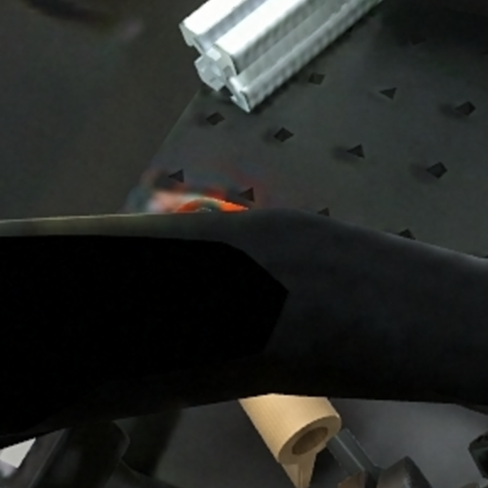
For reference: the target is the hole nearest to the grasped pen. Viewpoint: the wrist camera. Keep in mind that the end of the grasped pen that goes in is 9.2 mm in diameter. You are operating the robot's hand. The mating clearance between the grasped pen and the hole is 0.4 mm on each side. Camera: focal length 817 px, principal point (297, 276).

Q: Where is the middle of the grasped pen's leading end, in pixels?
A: (336, 436)
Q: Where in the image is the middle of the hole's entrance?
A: (310, 440)
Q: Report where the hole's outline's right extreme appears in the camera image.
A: (327, 428)
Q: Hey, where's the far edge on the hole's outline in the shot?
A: (314, 447)
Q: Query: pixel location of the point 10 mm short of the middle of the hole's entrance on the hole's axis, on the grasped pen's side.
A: (333, 475)
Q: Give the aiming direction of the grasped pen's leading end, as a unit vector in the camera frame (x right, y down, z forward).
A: [-0.59, -0.74, 0.33]
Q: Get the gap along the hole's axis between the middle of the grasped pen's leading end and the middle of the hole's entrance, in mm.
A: 6 mm
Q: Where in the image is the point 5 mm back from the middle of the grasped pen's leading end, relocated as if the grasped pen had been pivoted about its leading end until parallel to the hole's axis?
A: (348, 454)
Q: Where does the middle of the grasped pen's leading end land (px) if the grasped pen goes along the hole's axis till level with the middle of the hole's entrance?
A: (322, 416)
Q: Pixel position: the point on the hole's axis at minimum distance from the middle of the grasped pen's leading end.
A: (323, 460)
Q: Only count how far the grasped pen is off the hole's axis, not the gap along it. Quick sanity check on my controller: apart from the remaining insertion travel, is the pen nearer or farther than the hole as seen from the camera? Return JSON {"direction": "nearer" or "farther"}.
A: {"direction": "nearer"}
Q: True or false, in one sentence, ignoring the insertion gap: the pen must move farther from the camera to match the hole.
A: True, it must move farther from the camera.
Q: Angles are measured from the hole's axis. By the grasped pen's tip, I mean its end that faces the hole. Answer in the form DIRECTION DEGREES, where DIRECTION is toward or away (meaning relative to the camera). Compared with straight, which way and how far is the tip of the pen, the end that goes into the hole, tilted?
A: toward 13
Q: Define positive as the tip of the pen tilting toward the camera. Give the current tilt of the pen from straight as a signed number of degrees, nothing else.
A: 13
